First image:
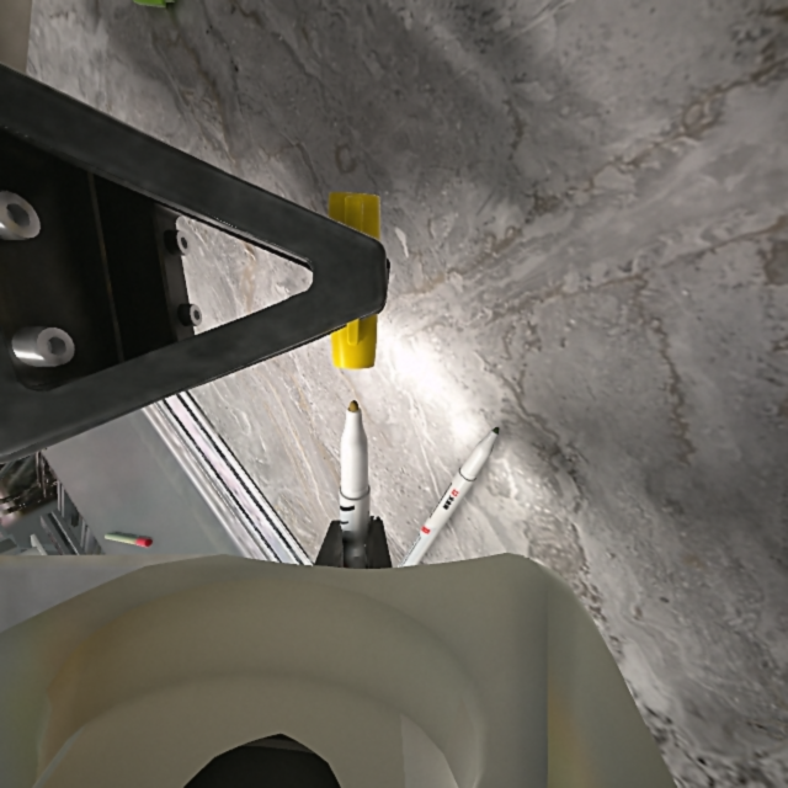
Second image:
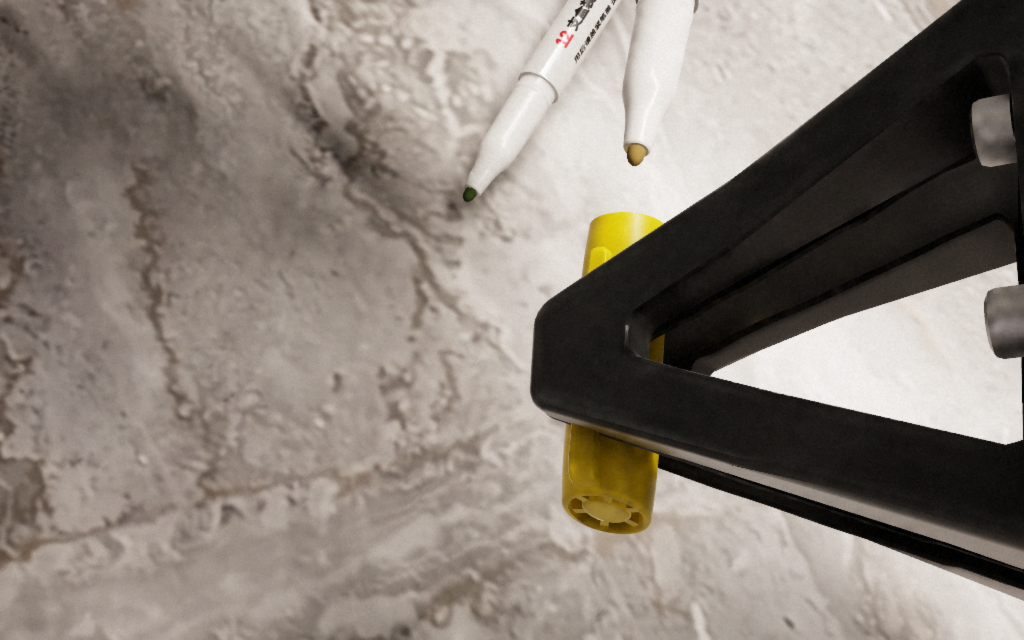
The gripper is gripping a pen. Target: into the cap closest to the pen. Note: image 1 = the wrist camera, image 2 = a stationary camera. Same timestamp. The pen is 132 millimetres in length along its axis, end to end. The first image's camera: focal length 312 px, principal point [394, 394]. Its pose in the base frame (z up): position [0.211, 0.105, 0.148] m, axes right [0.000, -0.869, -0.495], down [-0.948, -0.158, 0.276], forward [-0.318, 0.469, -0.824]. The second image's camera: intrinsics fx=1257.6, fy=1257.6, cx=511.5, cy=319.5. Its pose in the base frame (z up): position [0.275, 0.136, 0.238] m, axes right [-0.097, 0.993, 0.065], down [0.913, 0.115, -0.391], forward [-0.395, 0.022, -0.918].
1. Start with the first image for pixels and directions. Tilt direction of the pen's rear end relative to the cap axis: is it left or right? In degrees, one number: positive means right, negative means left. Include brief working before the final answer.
Leading end at [353, 400]
50 mm back along its center line: [355, 526]
If it were straight, that would be at [353, 552]
The difference has a component of 1.5 px right
At about 3.04 px/mm, that's 1.5 / 3.04 = 0.5 mm
Its rear end leans asin(0.5 / 50) = 1° that way, so its leading end points left
=> +1
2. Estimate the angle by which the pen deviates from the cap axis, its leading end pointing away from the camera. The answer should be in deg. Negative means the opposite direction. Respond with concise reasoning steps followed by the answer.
Leading end at [353, 400]
50 mm back along its center line: [355, 526]
If it were straight, that would be at [353, 552]
The difference has a component of 22.4 px away from the camera
At about 2.12 px/mm, that's 22.4 / 2.12 = 10.6 mm
Its rear end leans asin(10.6 / 50) = 12° that way, so its leading end points towards the camera
=> -12
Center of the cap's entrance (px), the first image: [354, 365]
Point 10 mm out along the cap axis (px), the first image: [354, 401]
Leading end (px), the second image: [633, 165]
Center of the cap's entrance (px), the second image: [628, 228]
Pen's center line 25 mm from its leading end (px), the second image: [659, 35]
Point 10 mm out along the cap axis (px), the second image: [633, 163]
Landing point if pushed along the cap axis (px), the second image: [628, 228]
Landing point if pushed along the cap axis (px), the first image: [354, 365]
